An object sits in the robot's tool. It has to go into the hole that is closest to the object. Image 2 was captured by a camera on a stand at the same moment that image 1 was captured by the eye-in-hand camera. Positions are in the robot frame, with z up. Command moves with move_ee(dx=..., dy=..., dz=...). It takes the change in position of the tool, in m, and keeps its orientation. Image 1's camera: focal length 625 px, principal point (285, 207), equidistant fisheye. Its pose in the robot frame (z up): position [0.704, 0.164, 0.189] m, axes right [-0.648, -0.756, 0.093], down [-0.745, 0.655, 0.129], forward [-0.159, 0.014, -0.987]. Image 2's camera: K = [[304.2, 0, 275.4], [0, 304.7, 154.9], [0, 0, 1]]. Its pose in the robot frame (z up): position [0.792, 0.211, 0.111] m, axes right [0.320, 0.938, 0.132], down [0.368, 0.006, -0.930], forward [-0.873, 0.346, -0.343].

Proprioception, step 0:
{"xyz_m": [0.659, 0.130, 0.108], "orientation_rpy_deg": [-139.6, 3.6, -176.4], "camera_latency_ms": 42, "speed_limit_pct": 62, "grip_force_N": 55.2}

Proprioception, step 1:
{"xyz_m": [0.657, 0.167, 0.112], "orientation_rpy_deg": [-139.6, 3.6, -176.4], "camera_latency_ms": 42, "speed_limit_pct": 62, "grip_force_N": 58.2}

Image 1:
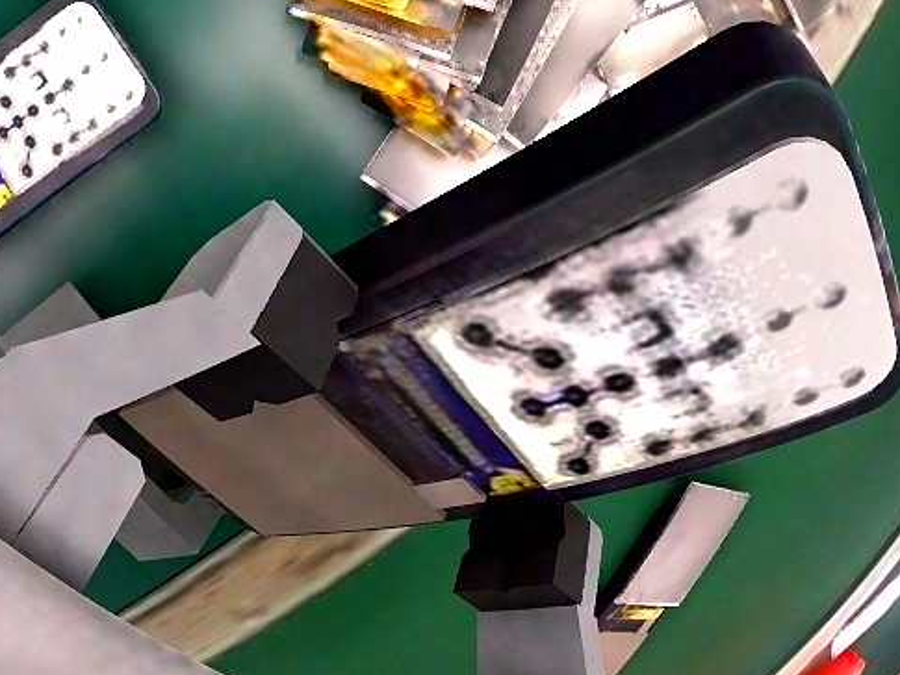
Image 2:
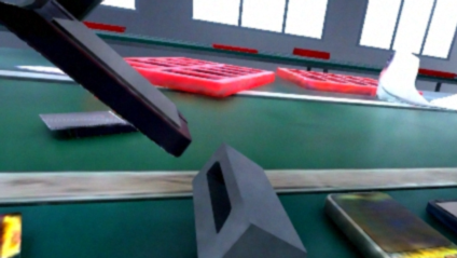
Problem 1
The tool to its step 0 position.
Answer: move_ee(dx=0.002, dy=-0.037, dz=-0.004)
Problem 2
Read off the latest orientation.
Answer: [-139.6, 3.6, -176.4]
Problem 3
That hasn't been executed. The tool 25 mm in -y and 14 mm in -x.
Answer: move_ee(dx=-0.014, dy=-0.025, dz=0.000)
